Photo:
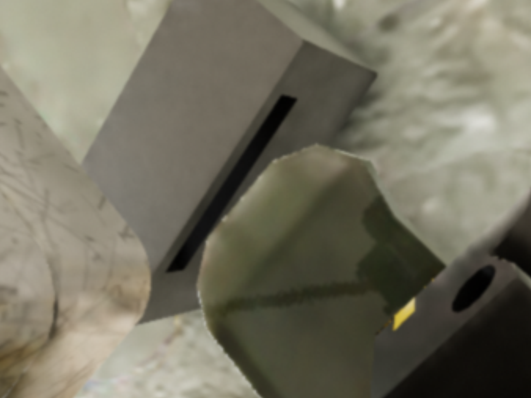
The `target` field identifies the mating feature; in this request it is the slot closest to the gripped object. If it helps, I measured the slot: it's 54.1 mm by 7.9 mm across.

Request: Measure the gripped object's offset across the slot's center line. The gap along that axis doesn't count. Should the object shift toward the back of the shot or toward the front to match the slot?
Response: Toward the back
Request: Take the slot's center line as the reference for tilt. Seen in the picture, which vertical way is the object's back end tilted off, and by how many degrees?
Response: Down, 5°
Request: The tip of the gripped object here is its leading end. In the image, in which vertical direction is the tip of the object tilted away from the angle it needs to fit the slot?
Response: Up
